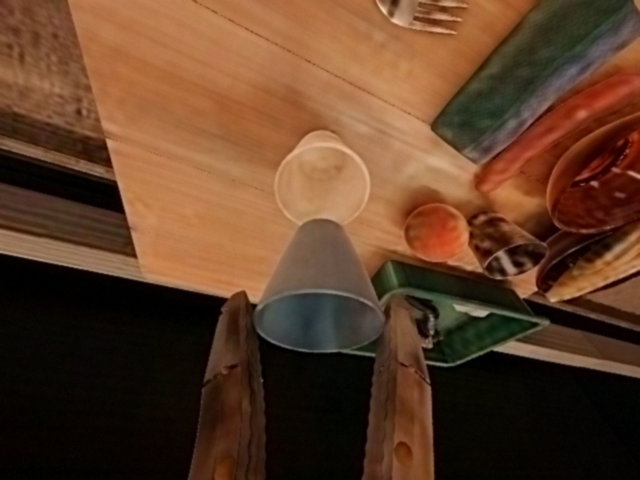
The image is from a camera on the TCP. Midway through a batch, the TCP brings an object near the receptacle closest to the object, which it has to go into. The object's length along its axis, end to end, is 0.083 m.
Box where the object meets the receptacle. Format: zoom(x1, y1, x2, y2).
zoom(160, 90, 430, 360)
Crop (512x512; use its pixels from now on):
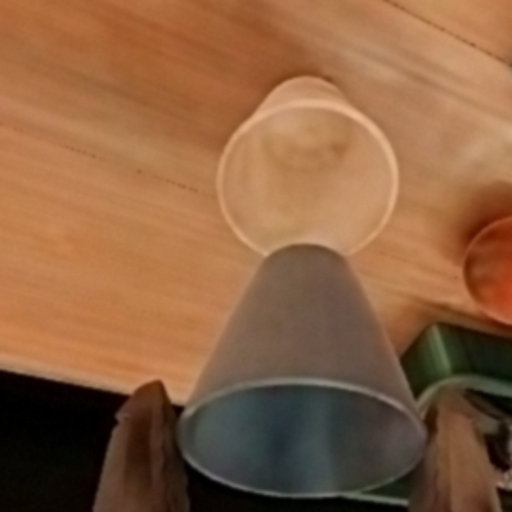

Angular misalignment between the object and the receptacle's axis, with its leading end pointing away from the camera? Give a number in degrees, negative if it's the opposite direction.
0

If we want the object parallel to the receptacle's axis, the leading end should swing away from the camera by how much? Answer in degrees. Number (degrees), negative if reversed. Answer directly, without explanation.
0
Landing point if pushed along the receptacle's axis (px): (305, 242)
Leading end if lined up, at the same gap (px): (307, 233)

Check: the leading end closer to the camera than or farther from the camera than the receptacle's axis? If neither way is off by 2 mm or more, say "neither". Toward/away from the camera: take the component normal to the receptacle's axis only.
Farther

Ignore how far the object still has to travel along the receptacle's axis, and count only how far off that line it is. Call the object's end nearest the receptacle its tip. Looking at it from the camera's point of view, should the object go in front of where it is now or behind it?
front
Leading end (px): (305, 282)

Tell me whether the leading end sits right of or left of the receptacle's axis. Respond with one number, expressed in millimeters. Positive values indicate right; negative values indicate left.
-1

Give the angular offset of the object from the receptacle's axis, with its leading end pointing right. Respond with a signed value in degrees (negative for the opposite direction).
1
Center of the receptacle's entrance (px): (307, 195)
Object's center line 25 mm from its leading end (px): (304, 320)
